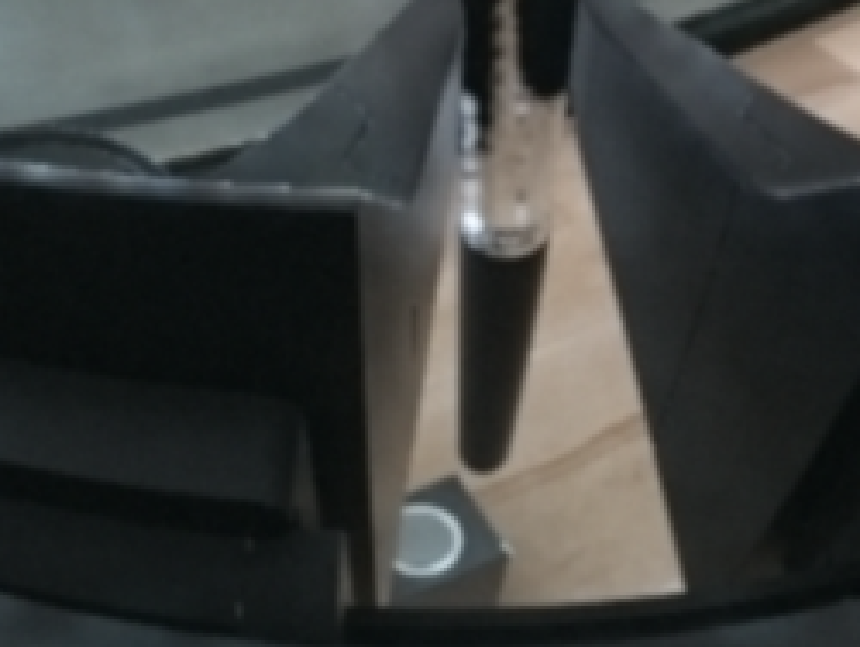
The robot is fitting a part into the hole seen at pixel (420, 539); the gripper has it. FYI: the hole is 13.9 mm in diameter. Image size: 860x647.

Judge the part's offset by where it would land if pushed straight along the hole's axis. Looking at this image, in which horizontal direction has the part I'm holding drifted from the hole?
To the right.

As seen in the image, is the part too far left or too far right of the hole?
Too far right

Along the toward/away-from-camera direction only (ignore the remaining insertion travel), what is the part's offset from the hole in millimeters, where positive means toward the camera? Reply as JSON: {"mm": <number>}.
{"mm": -13.7}

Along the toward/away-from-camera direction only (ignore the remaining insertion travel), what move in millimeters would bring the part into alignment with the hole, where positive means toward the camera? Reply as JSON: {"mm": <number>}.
{"mm": 13.7}
